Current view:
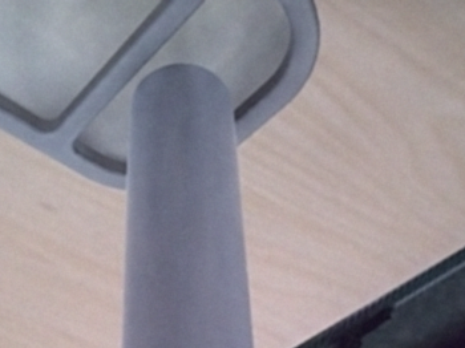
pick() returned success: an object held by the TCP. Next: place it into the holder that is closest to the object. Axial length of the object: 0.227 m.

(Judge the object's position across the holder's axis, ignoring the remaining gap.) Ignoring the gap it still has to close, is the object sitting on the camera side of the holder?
Yes
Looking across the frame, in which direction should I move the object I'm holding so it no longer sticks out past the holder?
To the right.
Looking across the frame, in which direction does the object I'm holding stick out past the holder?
To the left.
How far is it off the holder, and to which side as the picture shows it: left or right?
1.7 mm to the left
